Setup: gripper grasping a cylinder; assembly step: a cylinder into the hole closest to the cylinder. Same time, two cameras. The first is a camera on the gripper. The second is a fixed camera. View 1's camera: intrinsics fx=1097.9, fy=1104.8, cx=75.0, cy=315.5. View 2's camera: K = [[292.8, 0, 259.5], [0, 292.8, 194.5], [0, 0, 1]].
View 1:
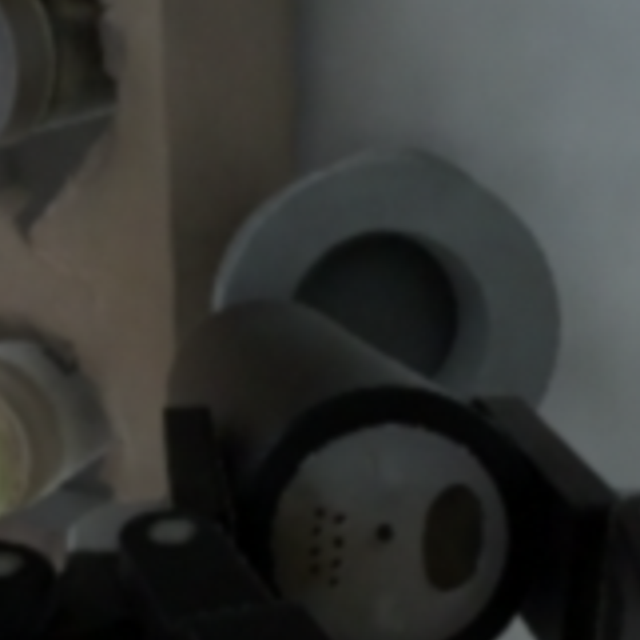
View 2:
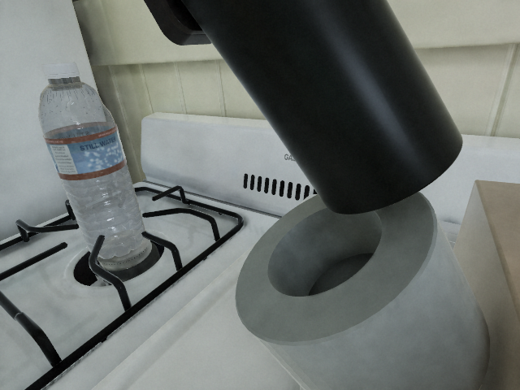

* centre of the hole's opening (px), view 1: (387, 329)
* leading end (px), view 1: (265, 398)
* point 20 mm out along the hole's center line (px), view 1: (406, 340)
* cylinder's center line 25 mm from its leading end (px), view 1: (287, 425)
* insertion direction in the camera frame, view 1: [0.10, -0.09, 0.99]
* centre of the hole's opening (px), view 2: (319, 244)
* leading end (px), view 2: (385, 170)
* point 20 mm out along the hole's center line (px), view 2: (289, 199)
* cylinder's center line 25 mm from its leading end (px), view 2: (342, 100)
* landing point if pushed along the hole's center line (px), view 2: (401, 202)
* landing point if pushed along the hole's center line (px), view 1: (261, 389)
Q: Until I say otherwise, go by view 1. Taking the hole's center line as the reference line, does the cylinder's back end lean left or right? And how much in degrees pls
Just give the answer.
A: 4° right
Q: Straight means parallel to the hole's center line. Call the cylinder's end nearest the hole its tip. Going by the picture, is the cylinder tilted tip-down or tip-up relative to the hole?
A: tip-up
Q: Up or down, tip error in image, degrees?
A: Up 2°
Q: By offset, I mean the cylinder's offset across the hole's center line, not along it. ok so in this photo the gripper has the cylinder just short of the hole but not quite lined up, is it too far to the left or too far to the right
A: too far to the left
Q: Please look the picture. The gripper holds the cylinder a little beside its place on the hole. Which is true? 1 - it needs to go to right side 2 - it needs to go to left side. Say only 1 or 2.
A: 1
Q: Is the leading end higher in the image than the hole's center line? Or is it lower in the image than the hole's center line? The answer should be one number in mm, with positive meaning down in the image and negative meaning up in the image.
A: 13.0
